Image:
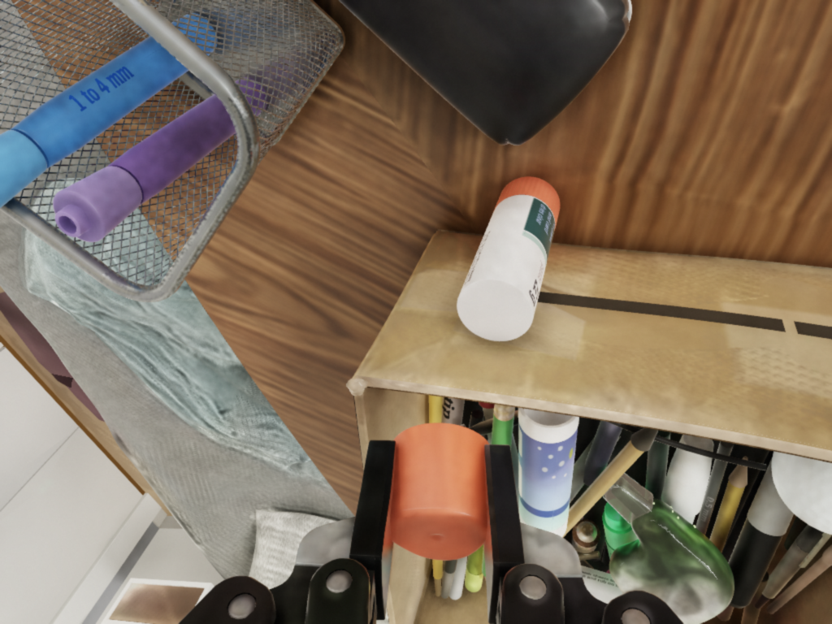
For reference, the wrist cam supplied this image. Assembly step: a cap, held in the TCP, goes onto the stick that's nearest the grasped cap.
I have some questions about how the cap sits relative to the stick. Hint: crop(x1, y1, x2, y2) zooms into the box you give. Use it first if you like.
crop(280, 150, 710, 580)
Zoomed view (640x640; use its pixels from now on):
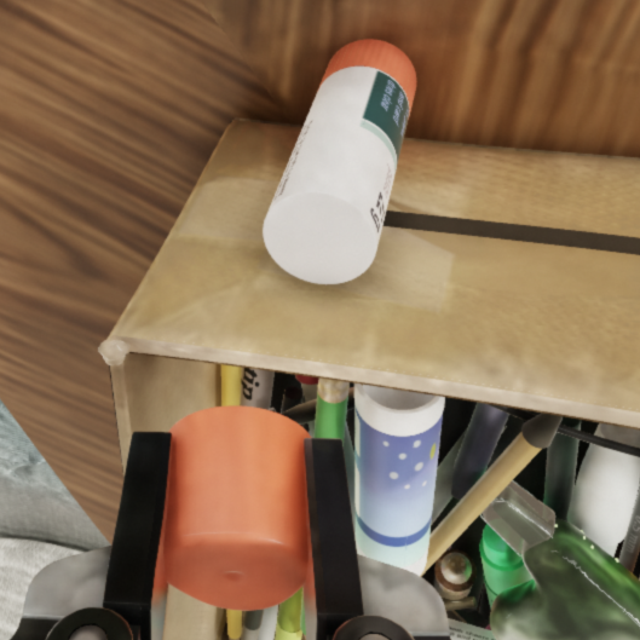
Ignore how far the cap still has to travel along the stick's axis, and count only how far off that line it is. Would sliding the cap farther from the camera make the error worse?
Yes
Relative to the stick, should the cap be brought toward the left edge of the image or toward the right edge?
It should be brought toward the right edge.
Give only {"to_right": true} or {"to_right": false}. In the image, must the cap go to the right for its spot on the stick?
{"to_right": true}
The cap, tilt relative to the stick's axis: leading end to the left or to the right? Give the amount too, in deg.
14° left
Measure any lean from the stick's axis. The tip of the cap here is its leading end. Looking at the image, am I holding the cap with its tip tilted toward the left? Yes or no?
Yes
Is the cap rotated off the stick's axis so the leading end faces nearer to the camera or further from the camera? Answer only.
Nearer
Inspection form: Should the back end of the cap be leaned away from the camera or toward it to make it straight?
The back end should be leaned 4° toward the camera.
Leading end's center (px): [239, 449]
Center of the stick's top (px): [318, 240]
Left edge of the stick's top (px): [263, 222]
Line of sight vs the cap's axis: 57°
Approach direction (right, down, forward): [0.29, -0.59, 0.75]
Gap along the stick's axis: 57.7 mm
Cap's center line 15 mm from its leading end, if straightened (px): [217, 515]
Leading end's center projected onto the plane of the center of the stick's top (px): [303, 259]
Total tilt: 14°
